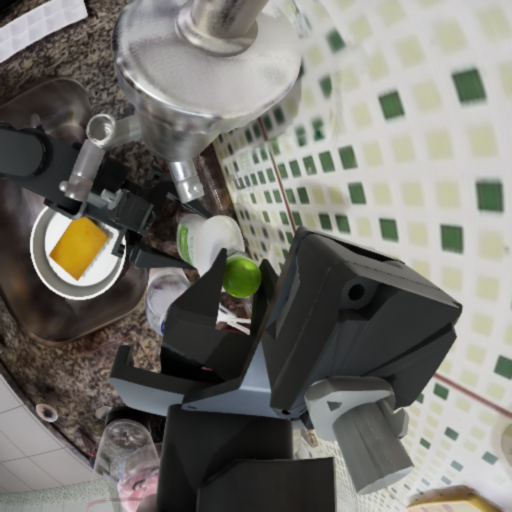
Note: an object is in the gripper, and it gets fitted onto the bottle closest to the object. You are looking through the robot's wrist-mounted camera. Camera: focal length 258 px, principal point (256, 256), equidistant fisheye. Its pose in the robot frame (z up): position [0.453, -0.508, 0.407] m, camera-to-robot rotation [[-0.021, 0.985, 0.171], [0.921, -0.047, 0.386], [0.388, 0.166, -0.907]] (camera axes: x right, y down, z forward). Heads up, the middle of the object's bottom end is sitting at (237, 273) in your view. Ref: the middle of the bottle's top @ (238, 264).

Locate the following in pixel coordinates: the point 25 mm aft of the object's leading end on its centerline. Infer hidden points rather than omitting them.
(242, 278)
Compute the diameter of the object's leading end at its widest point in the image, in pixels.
37 px
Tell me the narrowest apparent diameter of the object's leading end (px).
36 px
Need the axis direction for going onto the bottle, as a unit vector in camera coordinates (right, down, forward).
[-0.39, -0.17, 0.91]
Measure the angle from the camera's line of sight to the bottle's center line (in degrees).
22°
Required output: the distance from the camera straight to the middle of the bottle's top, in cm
19.4 cm
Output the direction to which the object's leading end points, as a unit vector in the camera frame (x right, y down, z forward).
[-0.19, -0.07, 0.98]
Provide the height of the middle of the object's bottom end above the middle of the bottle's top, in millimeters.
12 mm
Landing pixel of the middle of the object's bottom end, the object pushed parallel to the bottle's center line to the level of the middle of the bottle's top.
(232, 269)
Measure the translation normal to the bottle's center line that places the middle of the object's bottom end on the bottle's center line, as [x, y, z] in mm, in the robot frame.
[-4.3, 5.0, 0.0]
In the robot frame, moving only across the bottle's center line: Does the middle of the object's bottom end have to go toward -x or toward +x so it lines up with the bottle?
-x
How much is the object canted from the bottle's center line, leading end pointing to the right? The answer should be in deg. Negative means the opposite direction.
12
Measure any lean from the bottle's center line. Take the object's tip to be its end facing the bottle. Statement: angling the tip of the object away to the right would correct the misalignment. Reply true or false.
false
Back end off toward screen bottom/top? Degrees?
Toward screen top, 6°
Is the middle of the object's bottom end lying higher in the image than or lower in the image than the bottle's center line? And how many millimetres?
Lower, 4 mm
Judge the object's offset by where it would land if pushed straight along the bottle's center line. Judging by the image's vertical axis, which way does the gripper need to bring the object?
Up
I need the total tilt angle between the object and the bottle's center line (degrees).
14°
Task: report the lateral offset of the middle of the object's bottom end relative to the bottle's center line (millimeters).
7 mm
